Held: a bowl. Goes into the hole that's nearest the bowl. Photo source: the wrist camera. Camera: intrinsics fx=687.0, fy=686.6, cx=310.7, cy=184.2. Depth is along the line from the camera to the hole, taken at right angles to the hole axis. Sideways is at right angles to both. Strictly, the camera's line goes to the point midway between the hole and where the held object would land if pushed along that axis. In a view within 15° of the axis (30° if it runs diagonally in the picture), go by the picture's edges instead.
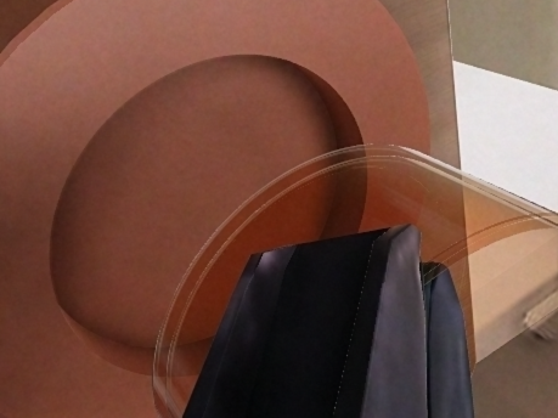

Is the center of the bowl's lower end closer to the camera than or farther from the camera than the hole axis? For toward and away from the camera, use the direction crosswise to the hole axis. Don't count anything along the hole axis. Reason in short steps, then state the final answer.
Leading end at (327, 317), hole at (229, 227)
Gap along the axis ≈ 34.7 mm
Pushed straight in, it lands at (246, 244)
Its miss has a component of 24.0 px farther from the camera
Scale that way ≈ 3.14 px/mm
Offset = 24.0 / 3.14 = 7.6 mm
Answer: farther
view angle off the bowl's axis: 51°
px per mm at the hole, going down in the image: 4.2
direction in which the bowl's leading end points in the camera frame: [-0.56, -0.39, 0.73]
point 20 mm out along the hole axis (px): (272, 265)
